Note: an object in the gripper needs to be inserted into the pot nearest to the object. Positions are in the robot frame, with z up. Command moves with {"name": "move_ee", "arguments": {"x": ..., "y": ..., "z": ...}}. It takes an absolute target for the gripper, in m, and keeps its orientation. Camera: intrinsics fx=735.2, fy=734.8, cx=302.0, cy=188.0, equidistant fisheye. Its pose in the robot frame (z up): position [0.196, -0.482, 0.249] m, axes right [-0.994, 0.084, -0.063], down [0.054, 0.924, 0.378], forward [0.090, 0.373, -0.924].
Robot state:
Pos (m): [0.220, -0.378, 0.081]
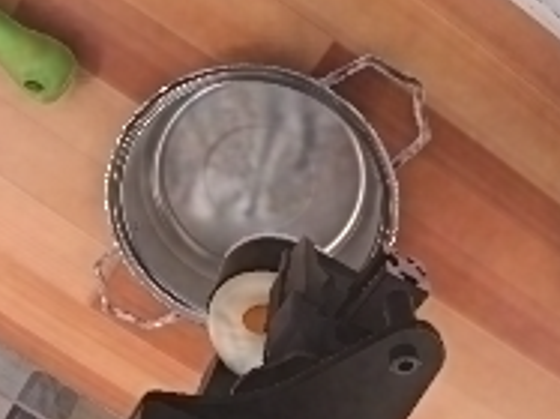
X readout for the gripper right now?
0.220
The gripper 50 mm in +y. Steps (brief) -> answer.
Now at [0.220, -0.378, 0.081]
Move by [0.000, 0.050, 0.000]
x: 0.220 + 0.000 = 0.220
y: -0.378 + 0.050 = -0.328
z: 0.081 + 0.000 = 0.081
So: {"name": "move_ee", "arguments": {"x": 0.220, "y": -0.328, "z": 0.081}}
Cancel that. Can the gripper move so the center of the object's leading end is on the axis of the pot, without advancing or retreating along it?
{"name": "move_ee", "arguments": {"x": 0.235, "y": -0.385, "z": 0.081}}
